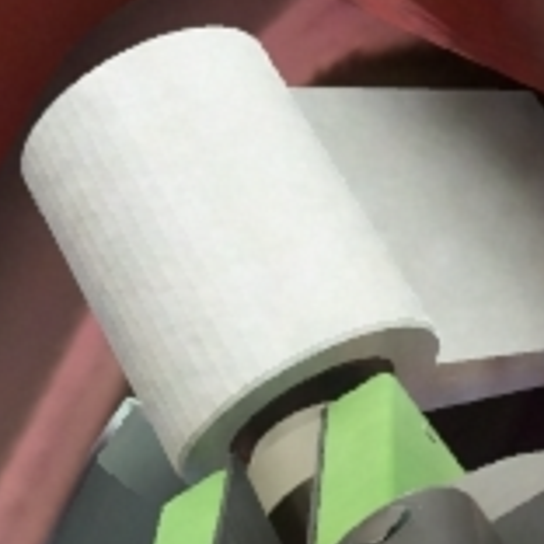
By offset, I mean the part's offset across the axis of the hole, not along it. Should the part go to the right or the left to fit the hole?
It should go to the right.

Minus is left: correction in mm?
1.6 mm

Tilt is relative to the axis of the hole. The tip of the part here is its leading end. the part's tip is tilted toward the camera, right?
no

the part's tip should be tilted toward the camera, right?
yes

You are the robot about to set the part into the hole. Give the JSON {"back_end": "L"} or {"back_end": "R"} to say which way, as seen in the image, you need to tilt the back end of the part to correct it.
{"back_end": "R"}

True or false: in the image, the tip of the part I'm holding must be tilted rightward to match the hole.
False

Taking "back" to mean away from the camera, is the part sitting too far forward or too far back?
too far forward

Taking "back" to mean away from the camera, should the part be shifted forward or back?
back
